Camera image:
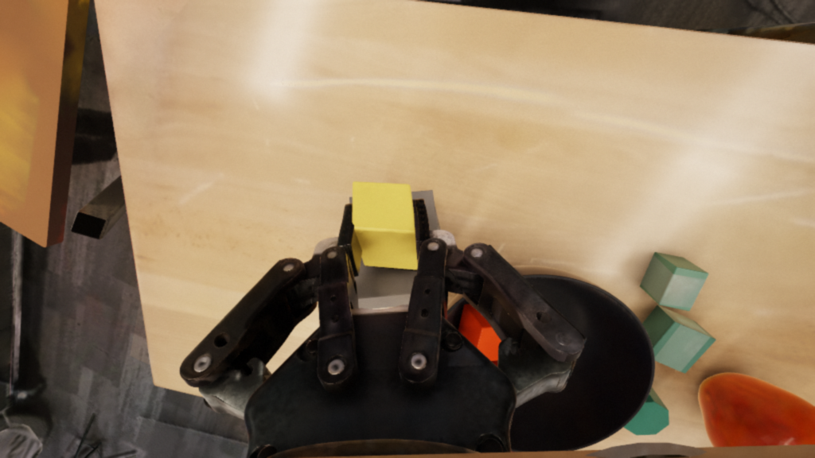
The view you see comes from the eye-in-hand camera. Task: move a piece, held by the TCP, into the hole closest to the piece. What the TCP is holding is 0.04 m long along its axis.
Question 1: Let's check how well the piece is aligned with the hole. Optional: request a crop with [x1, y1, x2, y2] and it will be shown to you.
[340, 190, 480, 330]
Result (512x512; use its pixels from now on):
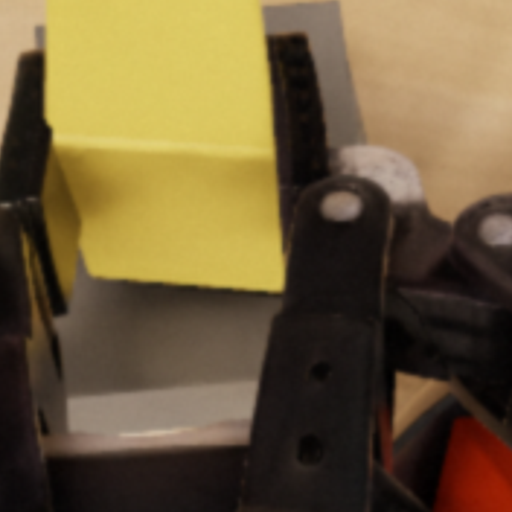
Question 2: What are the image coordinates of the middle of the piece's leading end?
(181, 201)
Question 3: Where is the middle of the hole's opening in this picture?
(181, 192)
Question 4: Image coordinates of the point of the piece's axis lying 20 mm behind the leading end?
(169, 133)
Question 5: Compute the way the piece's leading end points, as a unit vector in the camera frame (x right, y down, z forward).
[0.05, 0.57, 0.82]
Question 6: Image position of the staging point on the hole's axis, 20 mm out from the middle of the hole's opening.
(174, 145)
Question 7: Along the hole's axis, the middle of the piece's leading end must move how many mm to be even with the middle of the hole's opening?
4.2 mm
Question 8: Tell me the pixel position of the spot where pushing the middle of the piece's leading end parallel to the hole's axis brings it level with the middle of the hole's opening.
(182, 210)
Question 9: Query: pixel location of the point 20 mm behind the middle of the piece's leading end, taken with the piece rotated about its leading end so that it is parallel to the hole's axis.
(173, 154)
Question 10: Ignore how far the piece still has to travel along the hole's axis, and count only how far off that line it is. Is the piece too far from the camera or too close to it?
Too close to the camera, by 3.4 mm.
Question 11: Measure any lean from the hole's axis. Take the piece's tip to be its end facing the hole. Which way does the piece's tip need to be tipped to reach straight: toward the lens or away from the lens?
Away from the lens, by 11°.
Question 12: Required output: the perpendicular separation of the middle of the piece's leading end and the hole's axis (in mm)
3.4
